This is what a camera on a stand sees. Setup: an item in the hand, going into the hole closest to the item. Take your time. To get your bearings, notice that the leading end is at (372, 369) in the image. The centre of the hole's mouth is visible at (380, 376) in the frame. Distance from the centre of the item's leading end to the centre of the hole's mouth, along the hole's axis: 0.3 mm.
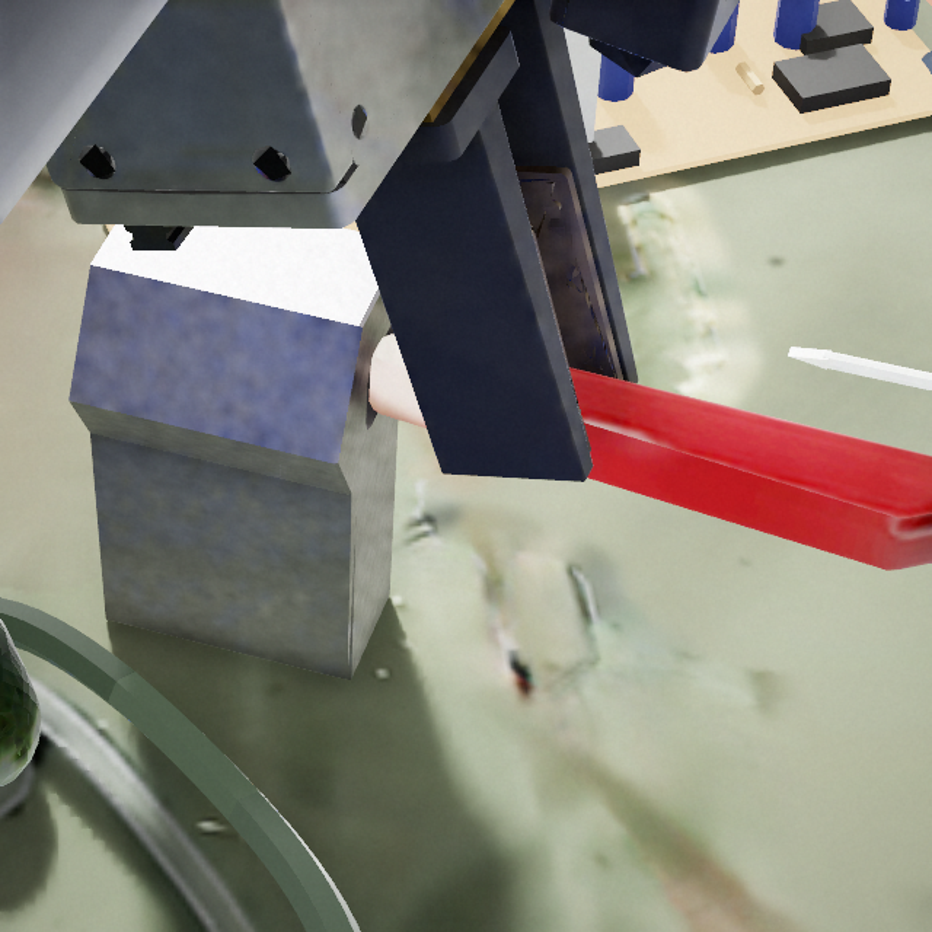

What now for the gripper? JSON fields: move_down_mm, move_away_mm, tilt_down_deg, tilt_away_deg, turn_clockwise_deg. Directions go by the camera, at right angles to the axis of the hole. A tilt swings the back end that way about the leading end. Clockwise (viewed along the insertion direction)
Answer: {"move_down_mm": 0.8, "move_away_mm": 9.0, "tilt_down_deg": -1, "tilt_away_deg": 0, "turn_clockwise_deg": 0}
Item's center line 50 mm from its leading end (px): (658, 443)
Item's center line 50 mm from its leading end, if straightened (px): (660, 436)
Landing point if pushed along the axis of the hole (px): (370, 369)
